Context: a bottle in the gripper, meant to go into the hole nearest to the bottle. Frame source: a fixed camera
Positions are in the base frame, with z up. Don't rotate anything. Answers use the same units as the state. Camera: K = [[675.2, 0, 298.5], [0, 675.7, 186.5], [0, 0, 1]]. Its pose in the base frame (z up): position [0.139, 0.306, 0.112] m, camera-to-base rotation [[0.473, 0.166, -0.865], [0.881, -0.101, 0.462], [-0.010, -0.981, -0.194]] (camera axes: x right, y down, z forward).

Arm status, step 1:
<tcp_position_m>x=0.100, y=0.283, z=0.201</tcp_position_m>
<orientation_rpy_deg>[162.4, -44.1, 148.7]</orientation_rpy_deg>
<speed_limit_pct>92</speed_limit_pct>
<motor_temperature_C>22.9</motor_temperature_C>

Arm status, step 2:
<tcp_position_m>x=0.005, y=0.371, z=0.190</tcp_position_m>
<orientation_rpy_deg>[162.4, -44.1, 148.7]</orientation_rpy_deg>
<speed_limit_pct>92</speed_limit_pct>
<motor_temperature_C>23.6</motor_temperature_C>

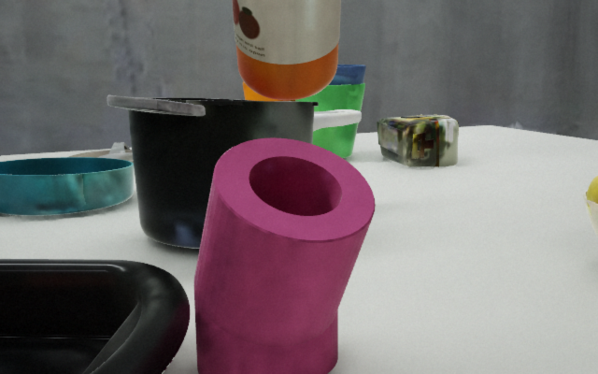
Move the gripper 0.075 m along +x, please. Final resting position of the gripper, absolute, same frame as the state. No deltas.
x=0.080, y=0.371, z=0.190

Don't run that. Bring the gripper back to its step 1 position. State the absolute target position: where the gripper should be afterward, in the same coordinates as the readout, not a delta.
x=0.100, y=0.283, z=0.201
